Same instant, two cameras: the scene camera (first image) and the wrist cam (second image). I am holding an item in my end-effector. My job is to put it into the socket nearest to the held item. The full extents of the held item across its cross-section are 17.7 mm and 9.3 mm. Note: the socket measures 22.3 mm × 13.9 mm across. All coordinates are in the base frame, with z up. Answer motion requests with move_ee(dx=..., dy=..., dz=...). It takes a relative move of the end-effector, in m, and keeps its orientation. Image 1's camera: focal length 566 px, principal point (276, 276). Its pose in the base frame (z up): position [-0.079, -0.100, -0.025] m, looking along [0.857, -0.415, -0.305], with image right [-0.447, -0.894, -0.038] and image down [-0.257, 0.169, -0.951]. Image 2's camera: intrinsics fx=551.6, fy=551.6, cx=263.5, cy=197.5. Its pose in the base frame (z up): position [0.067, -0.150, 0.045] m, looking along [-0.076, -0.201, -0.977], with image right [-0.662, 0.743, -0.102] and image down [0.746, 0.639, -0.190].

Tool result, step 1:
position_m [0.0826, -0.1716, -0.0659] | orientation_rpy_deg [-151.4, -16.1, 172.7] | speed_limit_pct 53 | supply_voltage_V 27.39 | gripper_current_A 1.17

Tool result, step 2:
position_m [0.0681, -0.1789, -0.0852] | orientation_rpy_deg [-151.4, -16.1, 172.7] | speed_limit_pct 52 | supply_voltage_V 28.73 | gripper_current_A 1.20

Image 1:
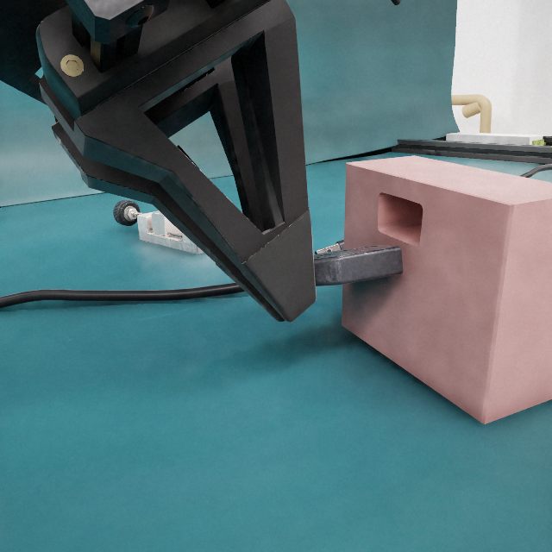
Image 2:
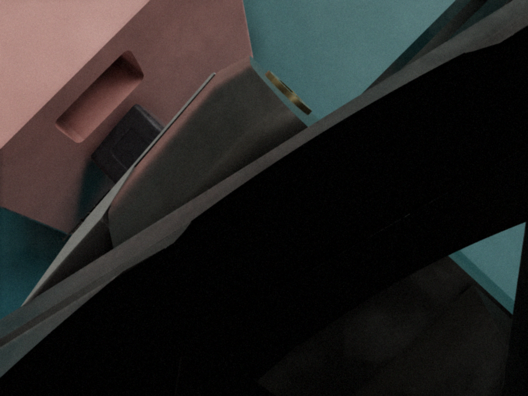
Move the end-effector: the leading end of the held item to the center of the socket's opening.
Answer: move_ee(dx=-0.0030, dy=-0.0014, dz=0.0139)
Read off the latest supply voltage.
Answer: 28.73 V
